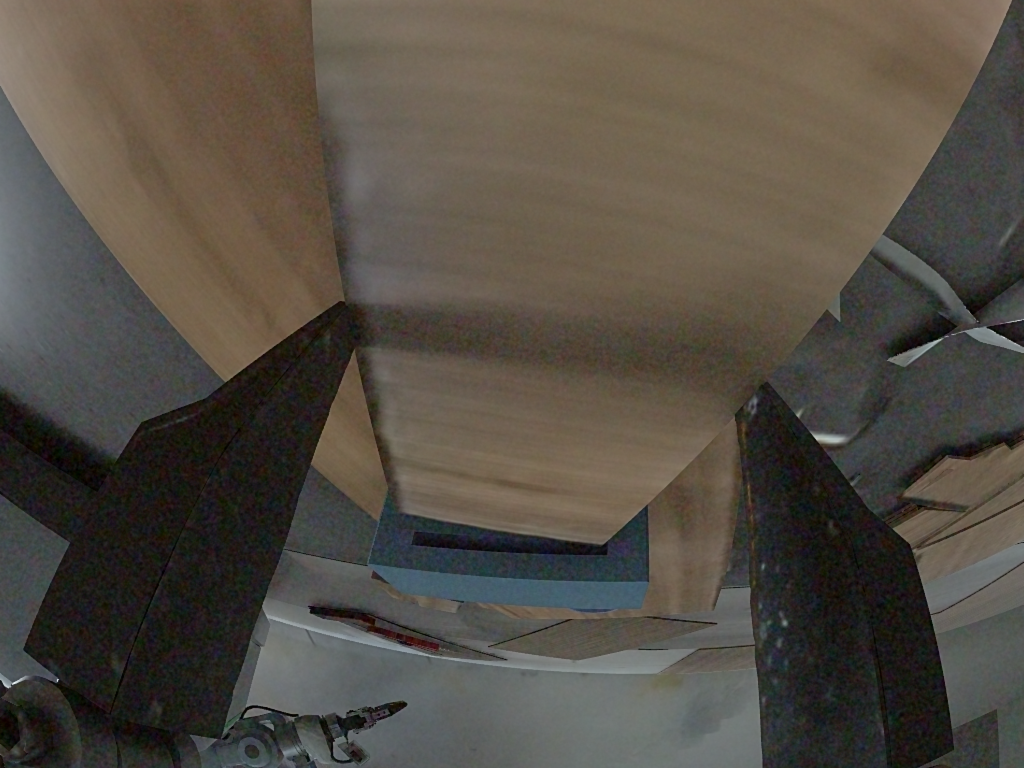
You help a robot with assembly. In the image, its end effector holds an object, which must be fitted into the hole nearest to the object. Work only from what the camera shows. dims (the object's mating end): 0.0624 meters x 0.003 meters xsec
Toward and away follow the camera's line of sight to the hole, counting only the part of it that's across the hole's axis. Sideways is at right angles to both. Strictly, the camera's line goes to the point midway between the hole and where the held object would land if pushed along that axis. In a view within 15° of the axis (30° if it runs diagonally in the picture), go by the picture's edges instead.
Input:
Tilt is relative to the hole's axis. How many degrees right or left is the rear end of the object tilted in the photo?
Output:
13° right.
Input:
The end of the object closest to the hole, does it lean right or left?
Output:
It leans left.
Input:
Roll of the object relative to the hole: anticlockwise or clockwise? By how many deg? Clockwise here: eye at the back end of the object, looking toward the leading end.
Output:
0 degrees
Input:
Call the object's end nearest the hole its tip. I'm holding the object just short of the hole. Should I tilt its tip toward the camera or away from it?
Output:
Toward the camera.
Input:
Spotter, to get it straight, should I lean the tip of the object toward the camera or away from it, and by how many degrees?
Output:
Toward the camera, 14°
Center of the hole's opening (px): (505, 545)
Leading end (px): (499, 527)
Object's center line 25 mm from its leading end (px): (511, 497)
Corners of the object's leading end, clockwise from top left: (397, 503), (600, 537), (600, 547), (394, 512)
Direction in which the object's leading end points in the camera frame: [-0.14, 0.57, 0.81]
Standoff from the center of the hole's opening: 14 mm
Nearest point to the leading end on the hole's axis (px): (497, 527)
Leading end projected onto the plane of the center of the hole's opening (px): (507, 544)
